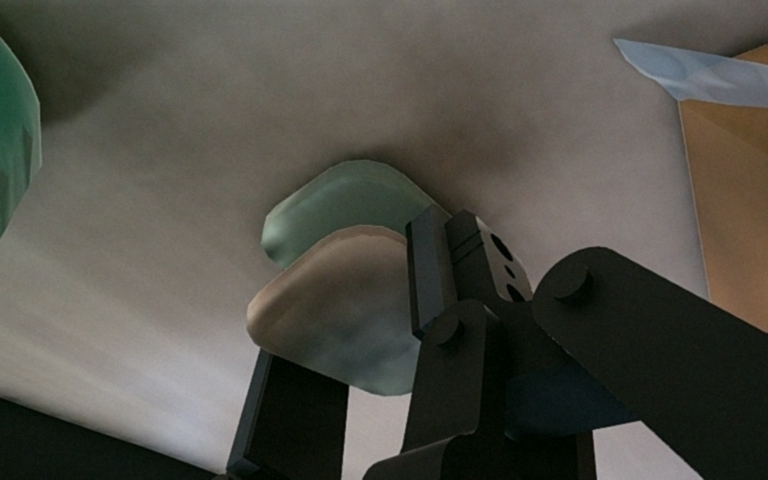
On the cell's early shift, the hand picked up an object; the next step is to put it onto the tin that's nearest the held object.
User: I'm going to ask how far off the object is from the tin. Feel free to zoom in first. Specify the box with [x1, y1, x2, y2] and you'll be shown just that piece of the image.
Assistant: [140, 30, 580, 470]
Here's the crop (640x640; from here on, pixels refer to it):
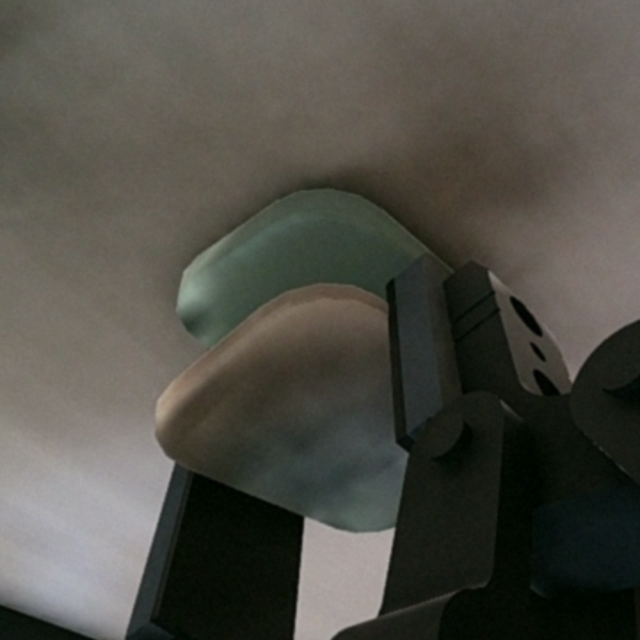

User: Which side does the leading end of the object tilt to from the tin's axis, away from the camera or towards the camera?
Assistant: away

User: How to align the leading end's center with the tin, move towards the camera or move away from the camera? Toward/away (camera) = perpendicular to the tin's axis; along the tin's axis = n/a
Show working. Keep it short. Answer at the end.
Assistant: Leading end at (348, 415), tin at (354, 345)
Gap along the axis ≈ 13.0 mm
Pushed straight on, it lands at (354, 348)
Its miss has a component of 2.7 px away from the camera
Scale that way ≈ 3.9 px/mm
Offset = 2.7 / 3.9 = 0.7 mm
Answer: towards

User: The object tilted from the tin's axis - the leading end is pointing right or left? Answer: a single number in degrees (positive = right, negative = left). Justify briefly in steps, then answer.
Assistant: Leading end at (348, 415)
10 mm back along its center line: (361, 469)
If it were straight, that would be at (344, 473)
The difference has a component of 17.0 px right
At about 7.0 px/mm, that's 17.0 / 7.0 = 2.4 mm
Its rear end leans asin(2.4 / 10) = 14° that way, so its leading end points left
Answer: -14
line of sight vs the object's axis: 51 deg
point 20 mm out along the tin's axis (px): (345, 453)
